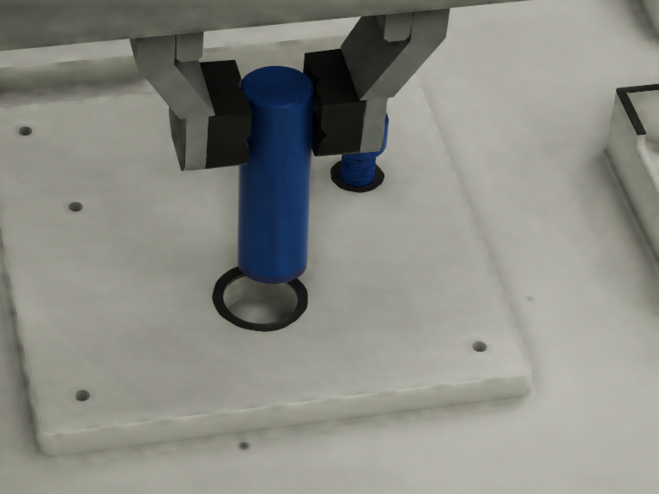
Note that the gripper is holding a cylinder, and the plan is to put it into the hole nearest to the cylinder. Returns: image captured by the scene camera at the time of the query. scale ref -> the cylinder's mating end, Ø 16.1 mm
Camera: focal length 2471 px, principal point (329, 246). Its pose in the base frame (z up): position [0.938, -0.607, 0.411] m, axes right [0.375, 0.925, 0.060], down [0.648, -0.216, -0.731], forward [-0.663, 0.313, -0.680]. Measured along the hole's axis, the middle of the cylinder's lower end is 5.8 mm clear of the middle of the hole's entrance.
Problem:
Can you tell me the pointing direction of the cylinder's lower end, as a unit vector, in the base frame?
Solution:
[0.09, -0.01, -1.00]

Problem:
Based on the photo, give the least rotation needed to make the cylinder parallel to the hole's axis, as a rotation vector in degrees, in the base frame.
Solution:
[0, 5, 0]

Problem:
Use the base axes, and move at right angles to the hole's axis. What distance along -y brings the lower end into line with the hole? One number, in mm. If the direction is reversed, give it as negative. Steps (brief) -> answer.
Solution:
Move right ≈ -2.2 mm, along [0.40, 0.92, 0.00]
Move to the far side ≈ -5.3 mm, along [-0.92, 0.40, 0.00]
y: -2.2 × 0.92 + -5.3 × 0.4 = -4.1 mm
Answer: 4.1

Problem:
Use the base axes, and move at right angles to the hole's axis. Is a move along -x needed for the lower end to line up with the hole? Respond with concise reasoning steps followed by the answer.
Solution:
Move right ≈ -2.2 mm, along [0.40, 0.92, 0.00]
Move to the far side ≈ -5.3 mm, along [-0.92, 0.40, 0.00]
x: -2.2 × 0.4 + -5.3 × -0.92 = 4.0 mm
Answer: No

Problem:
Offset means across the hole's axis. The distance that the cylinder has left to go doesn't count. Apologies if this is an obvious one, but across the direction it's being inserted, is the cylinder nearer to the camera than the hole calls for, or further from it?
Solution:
further

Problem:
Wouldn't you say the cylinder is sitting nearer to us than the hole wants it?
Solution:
No

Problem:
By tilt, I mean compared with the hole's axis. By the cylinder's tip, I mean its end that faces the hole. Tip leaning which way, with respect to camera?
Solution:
Toward the camera.

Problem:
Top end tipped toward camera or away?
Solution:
away

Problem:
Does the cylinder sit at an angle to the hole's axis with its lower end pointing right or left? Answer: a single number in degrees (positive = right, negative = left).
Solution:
2

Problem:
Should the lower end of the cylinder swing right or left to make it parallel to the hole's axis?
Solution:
Left

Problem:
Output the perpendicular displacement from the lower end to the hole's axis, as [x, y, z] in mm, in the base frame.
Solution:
[4.0, -4.2, 0.0]

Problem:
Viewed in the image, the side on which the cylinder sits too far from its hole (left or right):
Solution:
Right

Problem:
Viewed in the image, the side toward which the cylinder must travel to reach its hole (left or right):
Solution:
Left
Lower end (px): (272, 263)
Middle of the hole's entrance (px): (260, 297)
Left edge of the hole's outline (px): (222, 295)
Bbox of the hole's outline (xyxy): [223, 271, 297, 323]
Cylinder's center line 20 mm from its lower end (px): (273, 193)
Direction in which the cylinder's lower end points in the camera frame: [-0.03, 0.79, 0.62]
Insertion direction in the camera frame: [-0.06, 0.73, 0.68]
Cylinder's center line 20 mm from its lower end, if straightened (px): (276, 198)
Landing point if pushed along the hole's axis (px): (271, 282)
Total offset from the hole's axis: 5.7 mm
